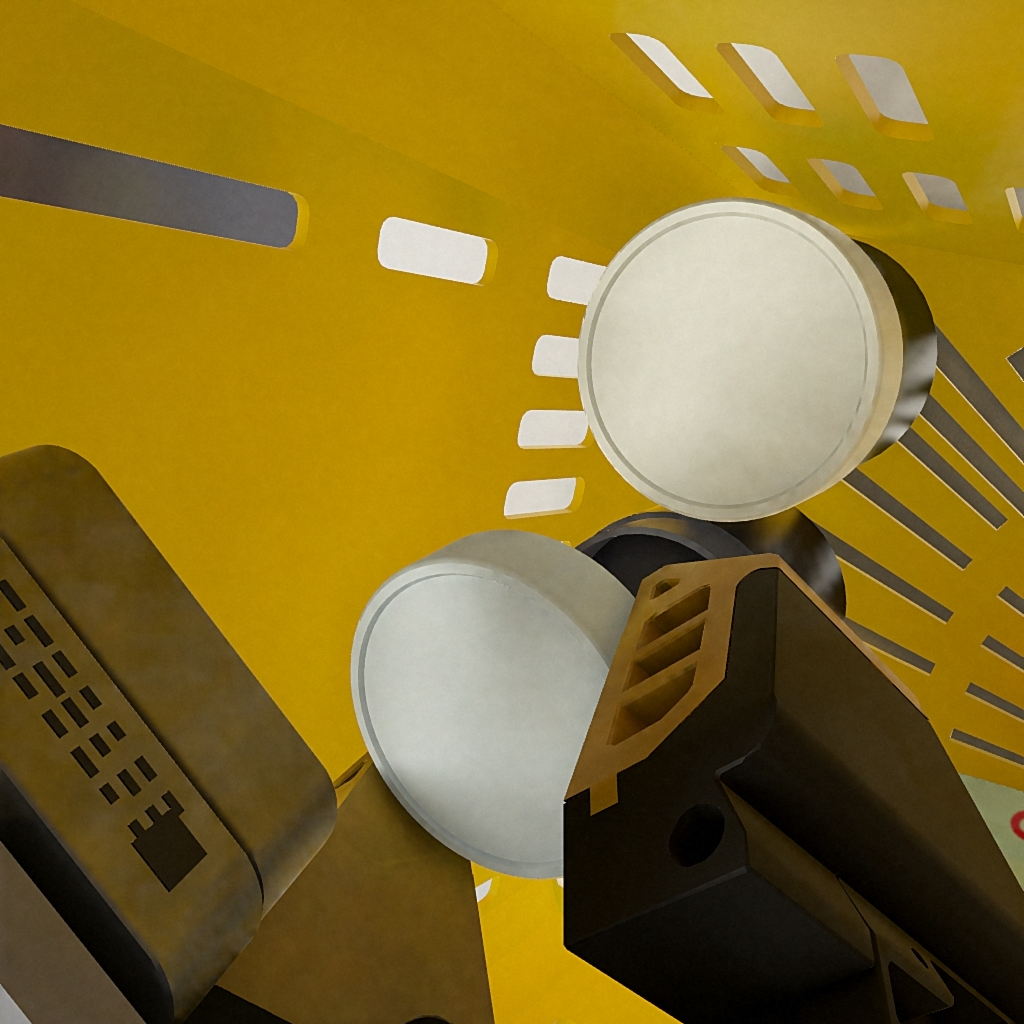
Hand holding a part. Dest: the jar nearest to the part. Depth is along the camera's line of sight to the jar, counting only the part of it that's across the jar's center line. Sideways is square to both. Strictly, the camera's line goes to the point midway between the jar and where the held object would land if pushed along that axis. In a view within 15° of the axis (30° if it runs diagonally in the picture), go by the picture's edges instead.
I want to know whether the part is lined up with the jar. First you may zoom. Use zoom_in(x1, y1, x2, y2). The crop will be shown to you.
zoom_in(310, 330, 890, 910)
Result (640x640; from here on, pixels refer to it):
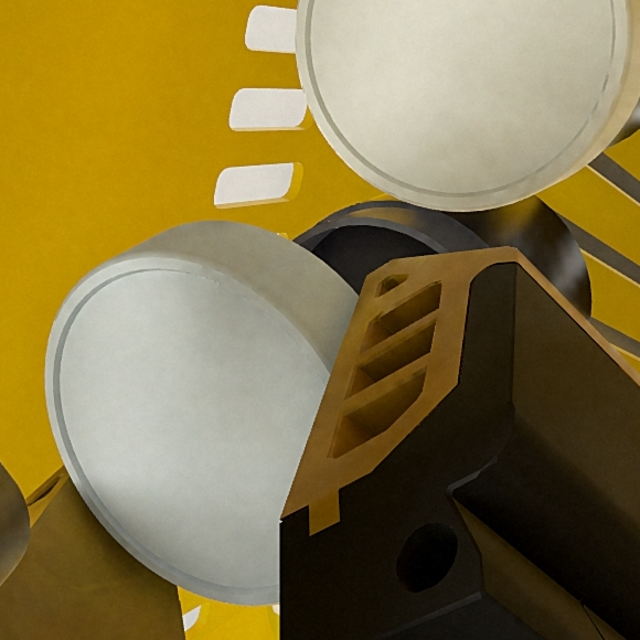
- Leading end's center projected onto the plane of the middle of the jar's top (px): (342,335)
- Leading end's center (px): (244,391)

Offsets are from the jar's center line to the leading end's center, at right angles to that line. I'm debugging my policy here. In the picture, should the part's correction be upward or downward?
Downward
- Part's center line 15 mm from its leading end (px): (190,436)
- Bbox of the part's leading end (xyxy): [101, 219, 412, 554]
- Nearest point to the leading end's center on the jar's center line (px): (275,413)
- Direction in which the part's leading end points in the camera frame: [0.53, -0.28, 0.80]
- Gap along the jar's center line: 33.8 mm

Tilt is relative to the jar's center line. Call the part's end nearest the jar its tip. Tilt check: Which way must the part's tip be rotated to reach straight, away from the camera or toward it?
The tip must be rotated 5° away from the camera.

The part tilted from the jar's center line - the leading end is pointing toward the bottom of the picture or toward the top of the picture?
Up

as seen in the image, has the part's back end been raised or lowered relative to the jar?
it's been lowered.

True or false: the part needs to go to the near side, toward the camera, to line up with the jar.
True
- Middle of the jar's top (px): (370,353)
